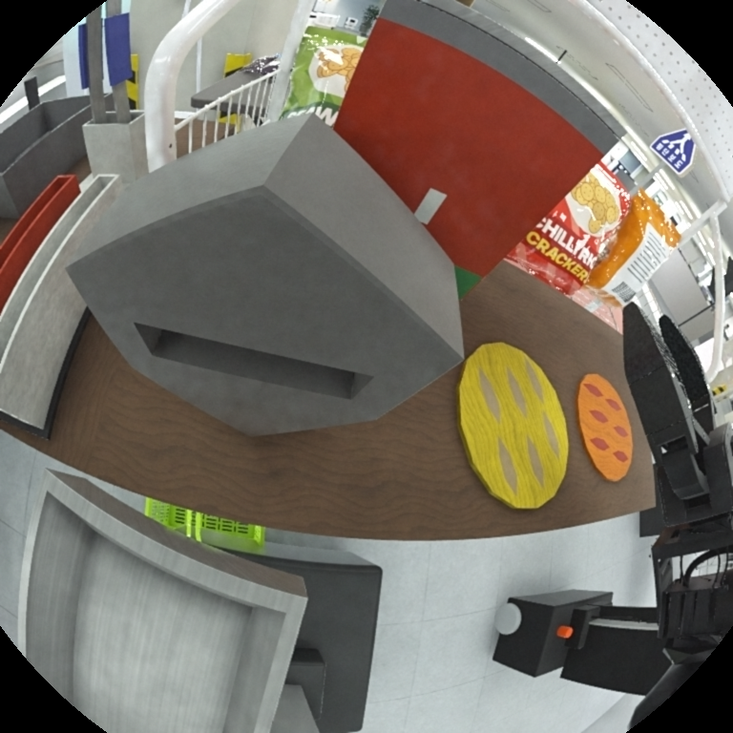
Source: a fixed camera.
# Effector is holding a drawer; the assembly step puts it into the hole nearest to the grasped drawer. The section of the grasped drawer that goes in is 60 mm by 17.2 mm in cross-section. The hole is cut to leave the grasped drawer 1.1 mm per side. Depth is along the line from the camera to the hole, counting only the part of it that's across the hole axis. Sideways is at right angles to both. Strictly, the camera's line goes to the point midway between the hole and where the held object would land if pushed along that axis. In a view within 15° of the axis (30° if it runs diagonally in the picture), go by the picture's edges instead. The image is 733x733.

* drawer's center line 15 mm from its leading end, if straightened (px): (162, 600)
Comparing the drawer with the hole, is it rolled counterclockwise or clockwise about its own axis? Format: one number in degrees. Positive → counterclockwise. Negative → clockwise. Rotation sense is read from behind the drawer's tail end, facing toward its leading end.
+6.0
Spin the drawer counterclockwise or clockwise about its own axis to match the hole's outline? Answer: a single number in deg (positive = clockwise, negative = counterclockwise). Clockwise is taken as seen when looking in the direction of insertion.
+6.0
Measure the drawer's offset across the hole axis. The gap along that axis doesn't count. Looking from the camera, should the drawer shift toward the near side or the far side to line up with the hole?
Far side
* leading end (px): (166, 534)
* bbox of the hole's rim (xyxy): [132, 321, 375, 399]
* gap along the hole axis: 44.3 mm
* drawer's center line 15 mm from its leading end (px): (151, 595)
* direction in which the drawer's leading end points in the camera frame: [0.24, -0.85, 0.48]
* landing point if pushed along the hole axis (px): (209, 342)
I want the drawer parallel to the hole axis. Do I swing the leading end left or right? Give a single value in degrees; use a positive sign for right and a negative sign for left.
-9.9
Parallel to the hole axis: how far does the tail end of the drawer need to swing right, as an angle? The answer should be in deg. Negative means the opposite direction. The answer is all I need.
+9.9
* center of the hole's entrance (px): (248, 365)
